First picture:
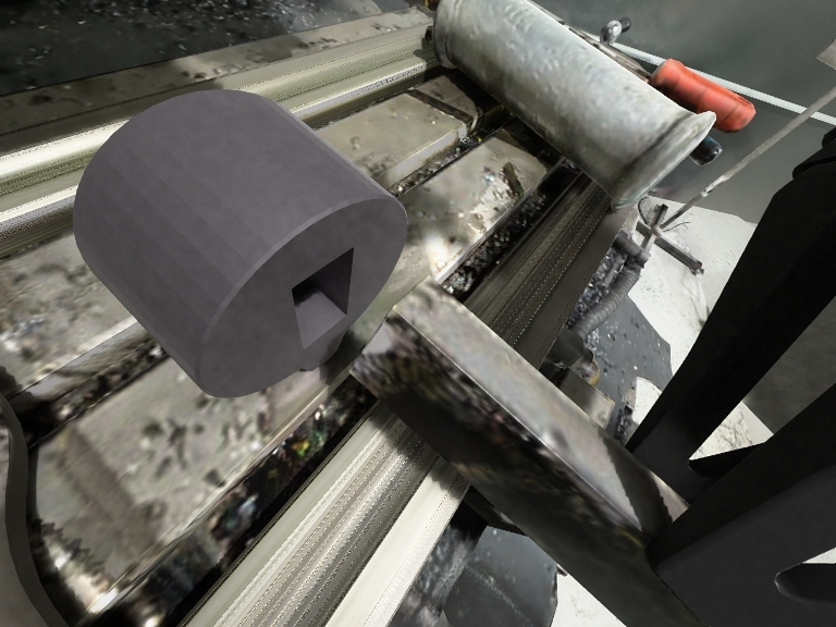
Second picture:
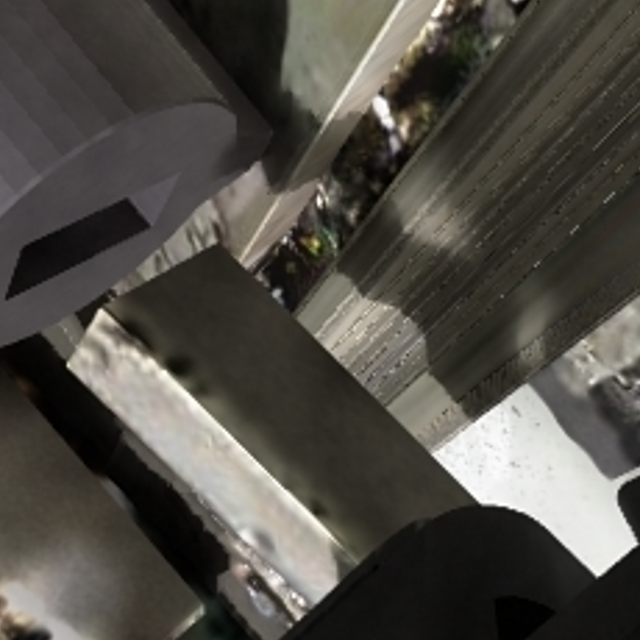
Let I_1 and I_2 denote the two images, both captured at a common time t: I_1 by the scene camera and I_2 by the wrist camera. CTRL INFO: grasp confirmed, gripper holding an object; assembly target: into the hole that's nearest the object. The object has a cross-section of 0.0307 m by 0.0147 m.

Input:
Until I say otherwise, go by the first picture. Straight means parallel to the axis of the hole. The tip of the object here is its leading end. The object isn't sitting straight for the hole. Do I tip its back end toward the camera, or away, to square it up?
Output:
Toward
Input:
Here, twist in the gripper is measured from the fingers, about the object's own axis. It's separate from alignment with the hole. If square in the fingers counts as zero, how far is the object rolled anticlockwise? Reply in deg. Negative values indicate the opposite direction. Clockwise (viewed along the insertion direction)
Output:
25
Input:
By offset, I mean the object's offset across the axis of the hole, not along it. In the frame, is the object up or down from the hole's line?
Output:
It's up from the line in the frame.
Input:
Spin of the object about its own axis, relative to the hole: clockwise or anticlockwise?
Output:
Clockwise
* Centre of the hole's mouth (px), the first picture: (325, 304)
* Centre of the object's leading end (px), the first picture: (384, 326)
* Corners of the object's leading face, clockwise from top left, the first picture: (390, 306), (428, 273), (380, 339), (347, 372)
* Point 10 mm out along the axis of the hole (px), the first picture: (354, 331)
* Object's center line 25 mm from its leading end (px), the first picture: (463, 397)
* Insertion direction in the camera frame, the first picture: [-0.74, -0.66, 0.15]
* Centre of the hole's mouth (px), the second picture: (94, 235)
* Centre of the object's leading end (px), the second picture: (145, 299)
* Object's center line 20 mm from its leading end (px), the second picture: (234, 388)
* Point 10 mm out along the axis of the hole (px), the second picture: (133, 282)
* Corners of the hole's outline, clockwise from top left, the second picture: (22, 246), (181, 171), (152, 226), (3, 301)
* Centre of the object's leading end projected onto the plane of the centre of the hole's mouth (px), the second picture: (84, 226)
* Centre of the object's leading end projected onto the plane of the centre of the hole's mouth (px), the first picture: (340, 286)
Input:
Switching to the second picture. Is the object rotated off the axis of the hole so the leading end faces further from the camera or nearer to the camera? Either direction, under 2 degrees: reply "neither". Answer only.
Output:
neither
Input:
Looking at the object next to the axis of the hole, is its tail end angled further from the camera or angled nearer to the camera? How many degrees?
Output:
0 degrees
